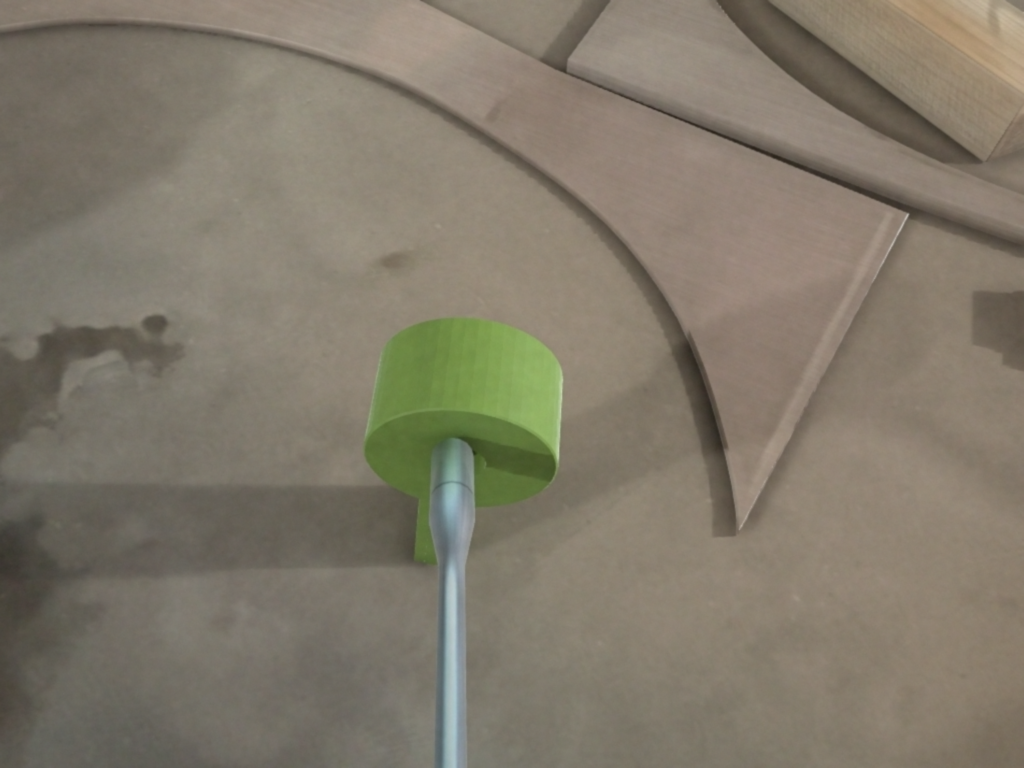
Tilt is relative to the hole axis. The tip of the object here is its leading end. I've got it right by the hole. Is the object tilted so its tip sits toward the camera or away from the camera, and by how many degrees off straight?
Tip away from the camera, 20°

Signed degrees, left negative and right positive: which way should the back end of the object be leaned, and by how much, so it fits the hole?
-4°

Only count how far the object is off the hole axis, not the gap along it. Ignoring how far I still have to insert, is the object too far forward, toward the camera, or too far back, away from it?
It's too far forward.

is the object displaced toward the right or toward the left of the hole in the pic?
toward the left

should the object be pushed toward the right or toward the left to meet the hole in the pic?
toward the right

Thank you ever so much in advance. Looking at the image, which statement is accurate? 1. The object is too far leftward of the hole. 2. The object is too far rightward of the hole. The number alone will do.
1
